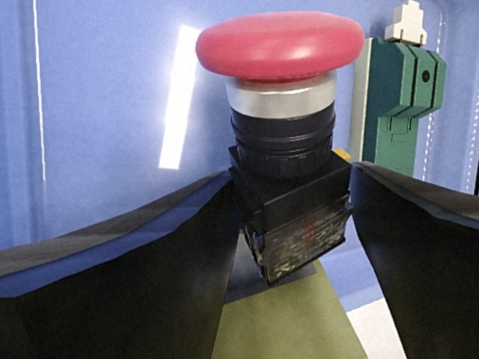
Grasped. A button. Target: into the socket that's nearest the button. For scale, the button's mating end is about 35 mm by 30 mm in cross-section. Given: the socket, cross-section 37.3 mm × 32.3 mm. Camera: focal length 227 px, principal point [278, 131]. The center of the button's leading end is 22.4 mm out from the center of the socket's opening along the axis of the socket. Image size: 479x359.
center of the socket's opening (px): [258, 244]
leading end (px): [289, 231]
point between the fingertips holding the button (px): [290, 191]
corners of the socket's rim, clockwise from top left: [213, 223], [280, 210], [306, 267], [225, 293]
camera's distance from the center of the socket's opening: 12.2 cm
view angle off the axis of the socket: 33 degrees
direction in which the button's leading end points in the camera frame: [0.06, 0.86, 0.51]
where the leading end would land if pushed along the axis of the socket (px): [277, 261]
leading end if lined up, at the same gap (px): [267, 214]
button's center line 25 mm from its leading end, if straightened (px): [306, 189]

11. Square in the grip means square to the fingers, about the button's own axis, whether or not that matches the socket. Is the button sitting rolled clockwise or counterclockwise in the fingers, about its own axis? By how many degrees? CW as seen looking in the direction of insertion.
29 degrees counterclockwise

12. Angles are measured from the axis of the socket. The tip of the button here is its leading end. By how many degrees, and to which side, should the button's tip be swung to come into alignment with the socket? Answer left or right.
16 degrees, left

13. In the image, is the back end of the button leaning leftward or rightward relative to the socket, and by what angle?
Leftward, 16°

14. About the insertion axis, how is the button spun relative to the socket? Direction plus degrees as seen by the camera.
CCW 7°

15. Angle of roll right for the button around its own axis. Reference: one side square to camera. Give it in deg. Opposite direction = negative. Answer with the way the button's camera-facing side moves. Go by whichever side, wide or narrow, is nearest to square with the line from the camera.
28

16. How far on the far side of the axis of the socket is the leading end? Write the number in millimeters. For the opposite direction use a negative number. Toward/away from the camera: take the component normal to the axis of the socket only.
-4.0

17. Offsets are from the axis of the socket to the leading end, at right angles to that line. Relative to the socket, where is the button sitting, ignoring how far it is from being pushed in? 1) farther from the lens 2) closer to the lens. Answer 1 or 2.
2
